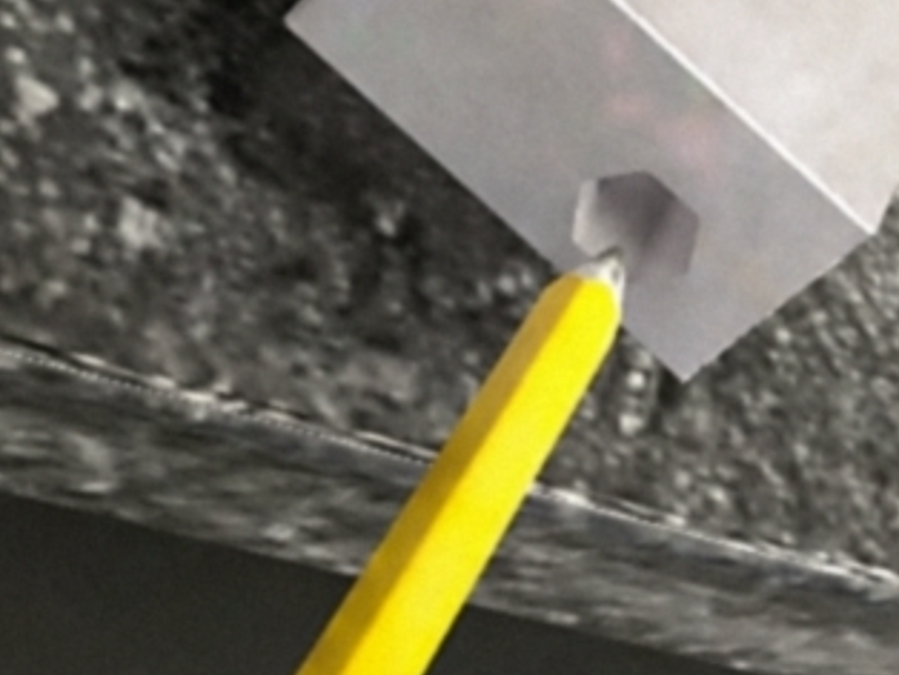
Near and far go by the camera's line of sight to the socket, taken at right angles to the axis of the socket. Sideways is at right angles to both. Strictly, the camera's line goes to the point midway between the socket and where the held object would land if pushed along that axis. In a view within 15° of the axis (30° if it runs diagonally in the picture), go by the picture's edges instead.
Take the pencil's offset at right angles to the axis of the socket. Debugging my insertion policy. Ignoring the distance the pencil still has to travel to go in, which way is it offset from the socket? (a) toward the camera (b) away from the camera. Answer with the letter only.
a

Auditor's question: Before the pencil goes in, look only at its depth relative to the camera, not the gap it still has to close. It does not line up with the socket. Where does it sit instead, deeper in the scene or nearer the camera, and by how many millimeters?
Nearer the camera, 2 mm

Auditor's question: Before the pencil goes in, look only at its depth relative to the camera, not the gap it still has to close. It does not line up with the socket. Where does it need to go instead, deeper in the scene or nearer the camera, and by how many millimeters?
Deeper in the scene, 2 mm

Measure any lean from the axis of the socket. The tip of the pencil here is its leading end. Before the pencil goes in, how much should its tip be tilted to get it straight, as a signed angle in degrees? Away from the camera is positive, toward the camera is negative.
-5°

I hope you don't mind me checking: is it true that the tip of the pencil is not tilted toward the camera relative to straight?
Yes

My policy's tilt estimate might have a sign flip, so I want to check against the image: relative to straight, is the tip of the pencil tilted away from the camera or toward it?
The tip is tilted away from the camera.
